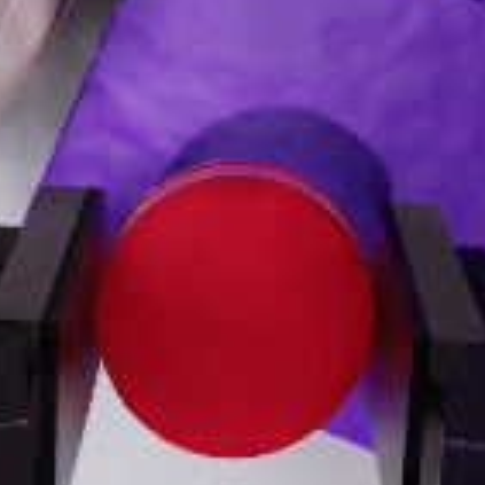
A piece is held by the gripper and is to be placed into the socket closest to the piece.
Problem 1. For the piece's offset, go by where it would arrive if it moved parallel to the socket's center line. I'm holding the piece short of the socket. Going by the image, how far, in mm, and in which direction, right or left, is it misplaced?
4.8 mm, left
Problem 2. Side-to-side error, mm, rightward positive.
-4.8 mm
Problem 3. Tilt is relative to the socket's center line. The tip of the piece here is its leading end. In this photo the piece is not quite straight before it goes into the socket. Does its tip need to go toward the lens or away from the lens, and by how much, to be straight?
Toward the lens, 14°
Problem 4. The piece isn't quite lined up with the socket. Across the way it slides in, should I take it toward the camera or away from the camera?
away
